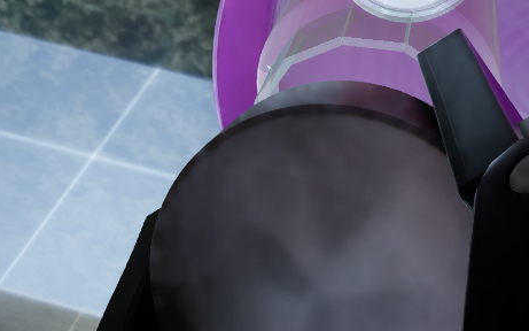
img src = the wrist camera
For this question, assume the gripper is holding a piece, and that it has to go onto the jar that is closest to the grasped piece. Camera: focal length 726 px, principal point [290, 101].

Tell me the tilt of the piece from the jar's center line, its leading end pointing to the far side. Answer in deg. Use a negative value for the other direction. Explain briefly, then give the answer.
If it were straight, the piece would be seen about 43° from end-on
It's seen about 24° from end-on
Its back end leans 43 - 24 = 19° to the near side, so its leading end points to the far side
Final answer: +19

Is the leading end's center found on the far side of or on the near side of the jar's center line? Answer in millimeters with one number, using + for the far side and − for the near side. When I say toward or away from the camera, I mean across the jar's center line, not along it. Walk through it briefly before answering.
Leading end at [344, 240], jar at [364, 141]
Gap along the axis ≈ 22.8 mm
Pushed straight on, it lands at [365, 142]
Its miss has a component of 0.7 px to the far side
Scale that way ≈ 5.19 px/mm
Offset = 0.7 / 5.19 = 0.1 mm
Final answer: +0.1

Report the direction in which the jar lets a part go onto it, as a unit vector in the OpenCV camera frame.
[0.21, -0.52, 0.83]

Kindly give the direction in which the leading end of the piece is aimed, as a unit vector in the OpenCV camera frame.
[0.20, -0.21, 0.96]

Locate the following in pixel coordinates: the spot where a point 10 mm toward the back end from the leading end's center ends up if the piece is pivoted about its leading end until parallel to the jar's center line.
[332, 296]
